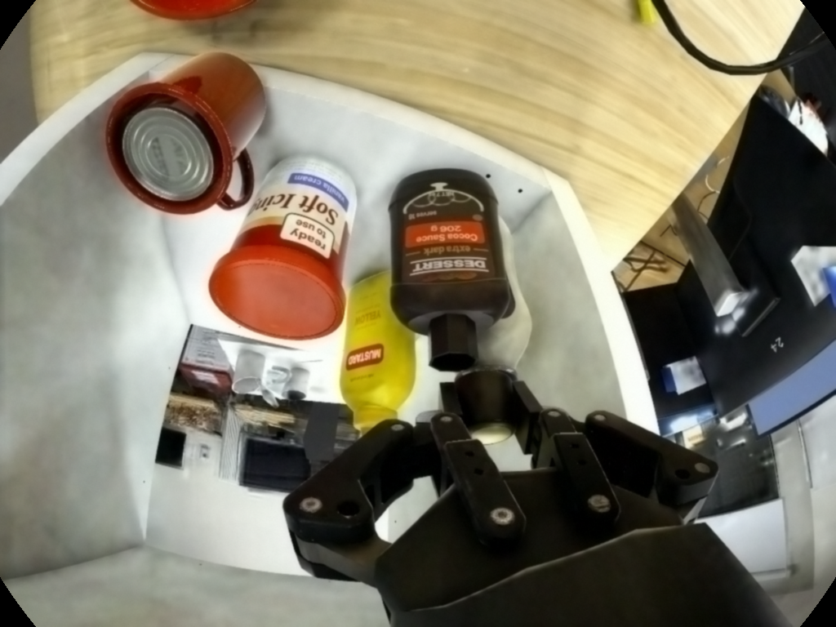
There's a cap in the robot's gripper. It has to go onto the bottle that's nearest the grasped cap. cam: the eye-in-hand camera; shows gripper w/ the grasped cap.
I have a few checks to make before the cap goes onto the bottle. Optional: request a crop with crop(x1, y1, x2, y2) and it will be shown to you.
crop(350, 300, 540, 490)
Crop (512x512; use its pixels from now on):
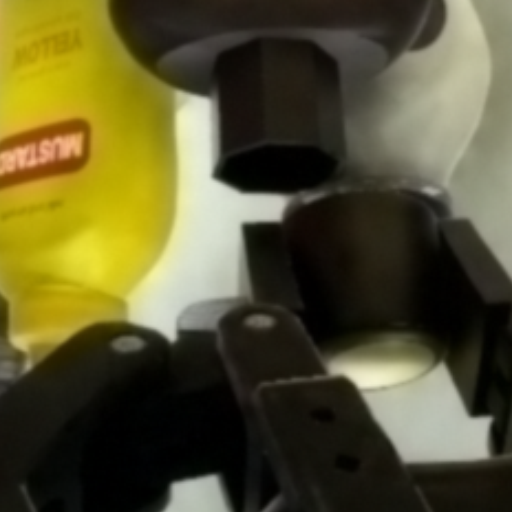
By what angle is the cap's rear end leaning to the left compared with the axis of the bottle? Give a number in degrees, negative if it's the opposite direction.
-2
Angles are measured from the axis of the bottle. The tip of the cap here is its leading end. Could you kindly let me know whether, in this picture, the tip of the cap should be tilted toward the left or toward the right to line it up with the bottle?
The tip should be tilted toward the right.
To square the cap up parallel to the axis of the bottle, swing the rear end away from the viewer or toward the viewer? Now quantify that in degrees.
Away, 13 degrees
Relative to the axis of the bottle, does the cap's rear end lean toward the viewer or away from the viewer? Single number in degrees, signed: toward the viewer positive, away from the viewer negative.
+13
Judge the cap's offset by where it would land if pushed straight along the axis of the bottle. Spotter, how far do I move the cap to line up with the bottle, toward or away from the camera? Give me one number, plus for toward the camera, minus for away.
+3.6 mm
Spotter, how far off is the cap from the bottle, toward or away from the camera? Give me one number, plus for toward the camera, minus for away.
-3.6 mm
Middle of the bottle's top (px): (279,169)
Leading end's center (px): (354,238)
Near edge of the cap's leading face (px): (353,189)
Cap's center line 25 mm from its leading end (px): (369,356)
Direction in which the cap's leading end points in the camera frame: [0.00, -0.70, 0.72]
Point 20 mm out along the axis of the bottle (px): (283,267)
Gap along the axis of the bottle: 13.9 mm
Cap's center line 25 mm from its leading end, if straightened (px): (363,366)
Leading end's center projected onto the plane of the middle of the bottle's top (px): (349,171)
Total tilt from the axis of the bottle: 13 degrees
